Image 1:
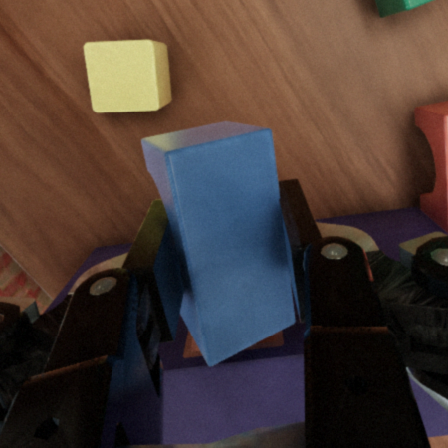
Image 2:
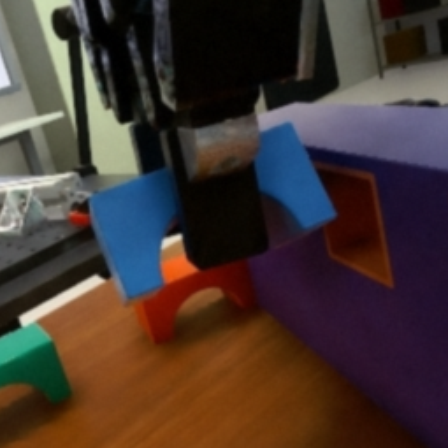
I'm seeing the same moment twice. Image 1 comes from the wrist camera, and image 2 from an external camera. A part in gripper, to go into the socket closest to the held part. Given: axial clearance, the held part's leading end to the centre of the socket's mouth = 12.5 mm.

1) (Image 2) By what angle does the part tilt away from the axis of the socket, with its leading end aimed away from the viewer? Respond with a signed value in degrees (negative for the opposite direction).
0
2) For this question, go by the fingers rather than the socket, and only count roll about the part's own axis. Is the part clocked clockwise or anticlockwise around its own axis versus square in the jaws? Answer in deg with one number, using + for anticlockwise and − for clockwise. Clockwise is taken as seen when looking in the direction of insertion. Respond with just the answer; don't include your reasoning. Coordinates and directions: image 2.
26
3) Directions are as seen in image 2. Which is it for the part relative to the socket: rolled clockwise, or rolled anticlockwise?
Anticlockwise
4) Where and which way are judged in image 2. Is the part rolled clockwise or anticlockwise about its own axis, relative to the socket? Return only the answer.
Anticlockwise
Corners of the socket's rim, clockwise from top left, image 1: (201, 294), (271, 285), (277, 341), (190, 352)
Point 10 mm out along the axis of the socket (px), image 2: (318, 231)
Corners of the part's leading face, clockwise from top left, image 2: (291, 119), (339, 216), (302, 238), (262, 154)
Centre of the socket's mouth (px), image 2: (348, 220)
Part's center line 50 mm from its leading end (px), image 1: (207, 168)
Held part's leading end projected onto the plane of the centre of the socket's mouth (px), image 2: (335, 169)
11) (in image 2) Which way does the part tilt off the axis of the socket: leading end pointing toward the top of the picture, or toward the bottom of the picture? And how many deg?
Up, 1 deg
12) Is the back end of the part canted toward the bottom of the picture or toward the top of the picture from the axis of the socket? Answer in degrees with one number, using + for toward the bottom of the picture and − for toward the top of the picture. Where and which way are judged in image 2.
1
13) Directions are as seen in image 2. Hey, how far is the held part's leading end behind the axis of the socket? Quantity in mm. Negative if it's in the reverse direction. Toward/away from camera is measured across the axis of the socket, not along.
-3.6
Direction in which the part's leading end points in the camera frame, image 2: [0.93, -0.35, 0.10]
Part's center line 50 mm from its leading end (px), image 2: (139, 242)
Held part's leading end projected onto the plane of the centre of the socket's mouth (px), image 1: (239, 348)
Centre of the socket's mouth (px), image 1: (234, 315)
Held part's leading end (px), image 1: (234, 317)
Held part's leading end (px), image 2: (297, 182)
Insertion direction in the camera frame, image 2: [0.94, -0.33, 0.10]
